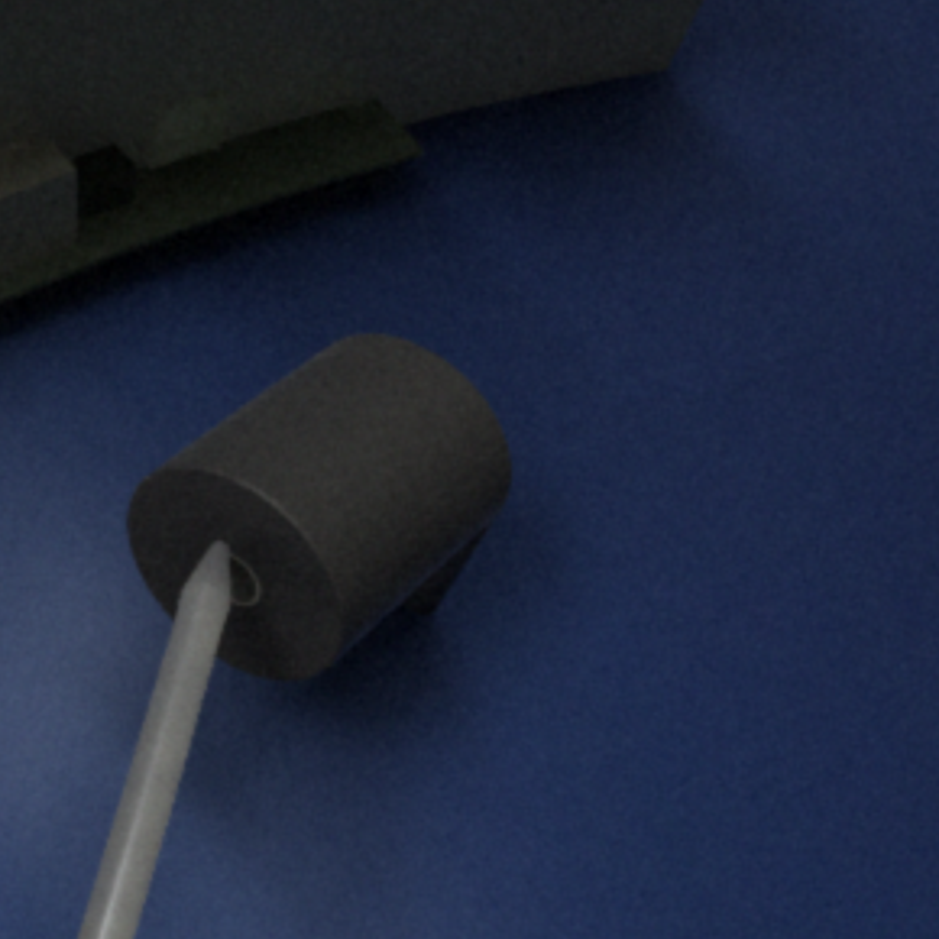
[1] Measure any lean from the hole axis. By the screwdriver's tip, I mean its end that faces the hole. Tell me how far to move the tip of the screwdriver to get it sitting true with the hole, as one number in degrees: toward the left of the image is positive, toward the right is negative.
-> -22°
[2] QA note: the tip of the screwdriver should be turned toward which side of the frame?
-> Right
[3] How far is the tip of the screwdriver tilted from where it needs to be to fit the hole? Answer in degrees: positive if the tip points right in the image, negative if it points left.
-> -22°
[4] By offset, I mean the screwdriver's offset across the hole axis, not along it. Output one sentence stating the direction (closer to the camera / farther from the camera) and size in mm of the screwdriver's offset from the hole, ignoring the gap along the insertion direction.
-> The screwdriver is 7 mm closer to the camera.
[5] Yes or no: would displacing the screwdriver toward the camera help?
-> No
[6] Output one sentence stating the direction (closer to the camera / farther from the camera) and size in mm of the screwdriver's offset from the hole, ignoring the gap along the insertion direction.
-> The screwdriver is 7 mm closer to the camera.
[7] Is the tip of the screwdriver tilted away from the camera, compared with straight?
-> Yes
